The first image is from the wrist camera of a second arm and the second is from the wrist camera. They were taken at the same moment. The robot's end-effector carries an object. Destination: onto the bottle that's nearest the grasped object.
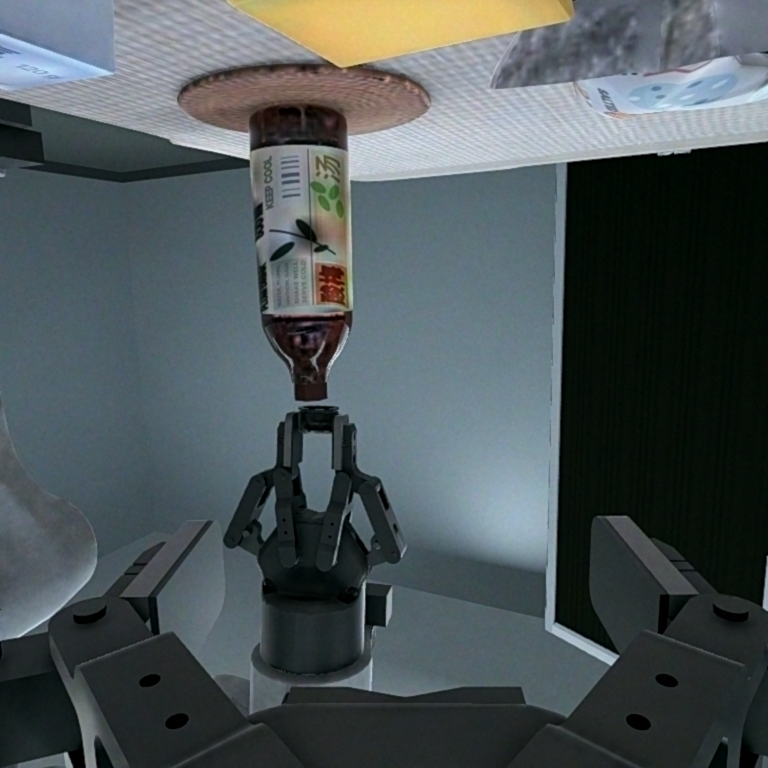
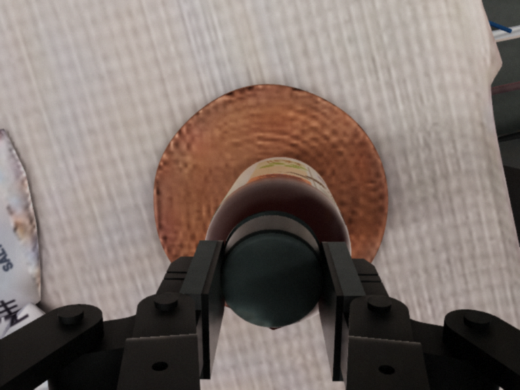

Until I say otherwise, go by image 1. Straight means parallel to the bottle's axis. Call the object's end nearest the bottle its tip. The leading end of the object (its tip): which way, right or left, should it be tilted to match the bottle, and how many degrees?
Left, 3°
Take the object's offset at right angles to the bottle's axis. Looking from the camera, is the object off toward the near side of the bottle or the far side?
Far side
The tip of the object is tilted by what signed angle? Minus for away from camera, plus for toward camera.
-6°
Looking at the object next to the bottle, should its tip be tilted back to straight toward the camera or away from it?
Its tip should be tilted back toward the camera.
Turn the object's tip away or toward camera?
toward
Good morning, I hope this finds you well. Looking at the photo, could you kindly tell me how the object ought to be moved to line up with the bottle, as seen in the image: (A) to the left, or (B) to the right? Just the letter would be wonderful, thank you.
A
